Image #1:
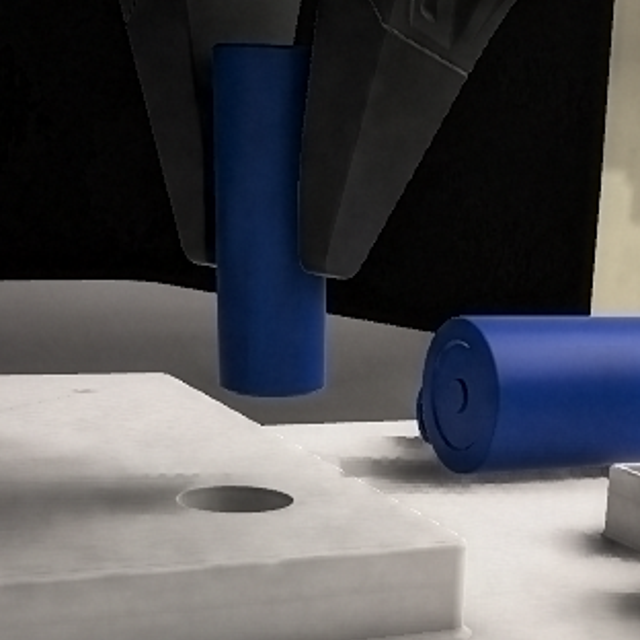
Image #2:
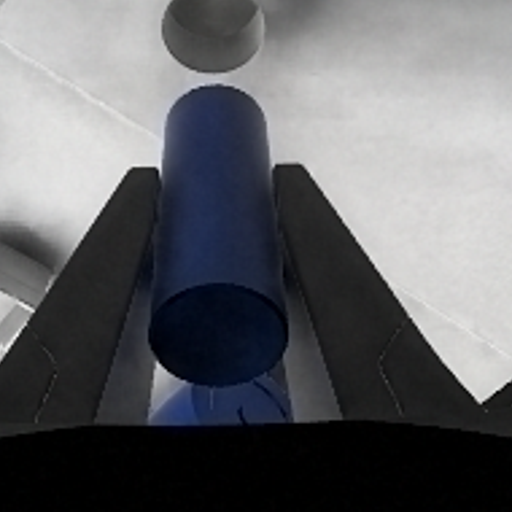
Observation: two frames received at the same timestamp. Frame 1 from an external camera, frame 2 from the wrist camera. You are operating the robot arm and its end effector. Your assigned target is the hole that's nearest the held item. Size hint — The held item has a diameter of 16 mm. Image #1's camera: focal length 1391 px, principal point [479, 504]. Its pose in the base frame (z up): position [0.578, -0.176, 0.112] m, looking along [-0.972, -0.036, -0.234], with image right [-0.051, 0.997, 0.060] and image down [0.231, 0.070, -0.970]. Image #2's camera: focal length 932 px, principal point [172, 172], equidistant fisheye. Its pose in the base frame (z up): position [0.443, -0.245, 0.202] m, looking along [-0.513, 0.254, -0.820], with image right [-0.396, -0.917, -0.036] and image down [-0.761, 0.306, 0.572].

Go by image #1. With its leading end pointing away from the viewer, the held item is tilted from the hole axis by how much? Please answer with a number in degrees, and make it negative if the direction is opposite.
2.3
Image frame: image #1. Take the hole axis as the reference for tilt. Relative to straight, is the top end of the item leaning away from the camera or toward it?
It leans 2.3 degrees toward the camera.
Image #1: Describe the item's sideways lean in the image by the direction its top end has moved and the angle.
Left, 1.8°
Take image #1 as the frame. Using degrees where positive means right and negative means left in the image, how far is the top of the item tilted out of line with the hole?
-1.8°
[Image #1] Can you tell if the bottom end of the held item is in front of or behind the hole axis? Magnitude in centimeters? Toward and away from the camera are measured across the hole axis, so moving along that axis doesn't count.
Behind, 0.8 cm
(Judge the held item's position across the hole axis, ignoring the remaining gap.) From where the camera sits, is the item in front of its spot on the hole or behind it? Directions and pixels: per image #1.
behind
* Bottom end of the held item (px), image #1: [272, 387]
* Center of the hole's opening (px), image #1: [235, 498]
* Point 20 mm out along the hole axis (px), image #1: [238, 363]
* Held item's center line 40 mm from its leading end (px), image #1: [270, 112]
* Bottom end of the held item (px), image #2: [215, 128]
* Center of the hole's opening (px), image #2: [213, 29]
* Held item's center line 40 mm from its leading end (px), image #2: [217, 290]
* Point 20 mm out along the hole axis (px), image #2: [213, 88]
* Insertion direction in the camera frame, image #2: [0.04, -0.57, 0.82]
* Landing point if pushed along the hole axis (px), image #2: [215, 80]
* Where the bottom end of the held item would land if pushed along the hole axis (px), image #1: [270, 486]
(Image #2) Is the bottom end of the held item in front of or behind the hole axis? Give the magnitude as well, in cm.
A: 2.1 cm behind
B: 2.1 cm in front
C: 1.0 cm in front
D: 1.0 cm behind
D
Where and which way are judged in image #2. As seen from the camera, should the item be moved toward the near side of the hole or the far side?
near
